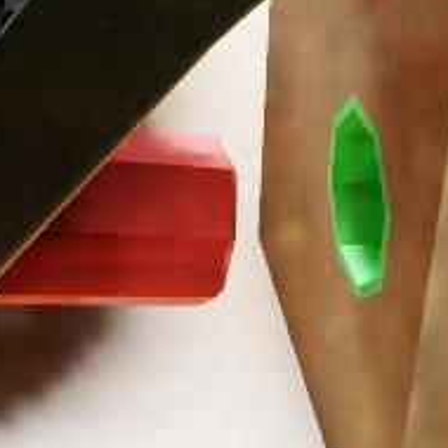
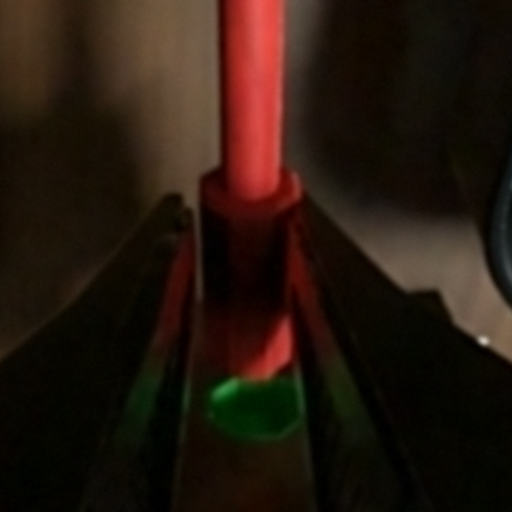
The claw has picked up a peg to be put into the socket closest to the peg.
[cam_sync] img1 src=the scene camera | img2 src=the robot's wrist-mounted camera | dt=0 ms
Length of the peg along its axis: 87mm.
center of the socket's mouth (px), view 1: (355, 197)
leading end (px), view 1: (218, 221)
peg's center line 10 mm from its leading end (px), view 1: (101, 215)
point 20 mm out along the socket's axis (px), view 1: (139, 215)
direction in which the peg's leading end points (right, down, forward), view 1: [0.92, 0.11, 0.38]
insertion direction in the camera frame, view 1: [0.95, -0.04, 0.30]
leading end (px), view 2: (246, 350)
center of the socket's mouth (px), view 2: (256, 404)
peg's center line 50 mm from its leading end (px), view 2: (249, 94)
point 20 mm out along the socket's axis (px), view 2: (259, 320)
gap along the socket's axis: 13.3 mm
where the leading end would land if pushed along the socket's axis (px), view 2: (244, 404)
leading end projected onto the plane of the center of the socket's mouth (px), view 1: (362, 208)
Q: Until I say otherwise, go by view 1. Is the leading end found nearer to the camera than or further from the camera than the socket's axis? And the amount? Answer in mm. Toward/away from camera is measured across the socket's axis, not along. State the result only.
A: nearer, 1.8 mm
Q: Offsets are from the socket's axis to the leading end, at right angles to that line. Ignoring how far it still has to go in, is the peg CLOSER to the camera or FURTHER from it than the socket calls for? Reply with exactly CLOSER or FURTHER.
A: CLOSER
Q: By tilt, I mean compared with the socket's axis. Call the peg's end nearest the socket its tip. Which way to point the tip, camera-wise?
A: Toward the camera.
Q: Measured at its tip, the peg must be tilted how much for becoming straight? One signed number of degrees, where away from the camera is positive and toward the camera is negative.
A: -6.0°
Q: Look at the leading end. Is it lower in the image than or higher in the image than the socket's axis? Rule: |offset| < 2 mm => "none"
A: none
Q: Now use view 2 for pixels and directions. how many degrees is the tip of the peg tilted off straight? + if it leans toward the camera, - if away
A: -9.8°
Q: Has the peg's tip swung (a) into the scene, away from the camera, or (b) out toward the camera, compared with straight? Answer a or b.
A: a
